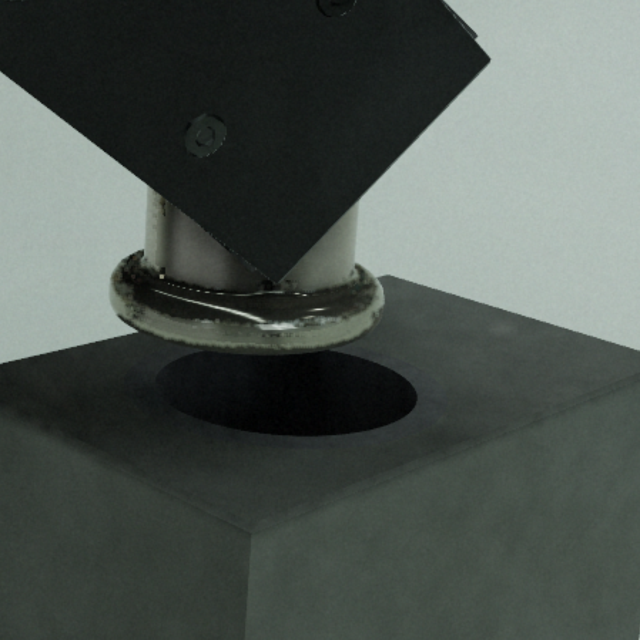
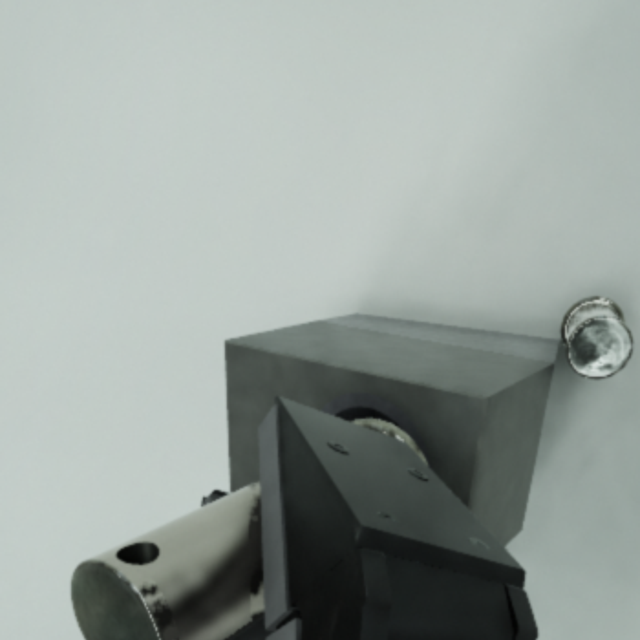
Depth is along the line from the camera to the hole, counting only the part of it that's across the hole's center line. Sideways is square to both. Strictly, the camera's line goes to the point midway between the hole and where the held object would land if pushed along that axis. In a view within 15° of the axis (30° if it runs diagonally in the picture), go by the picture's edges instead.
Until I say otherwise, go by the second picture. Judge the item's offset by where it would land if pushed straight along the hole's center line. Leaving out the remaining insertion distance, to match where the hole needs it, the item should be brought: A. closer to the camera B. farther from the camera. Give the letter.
B
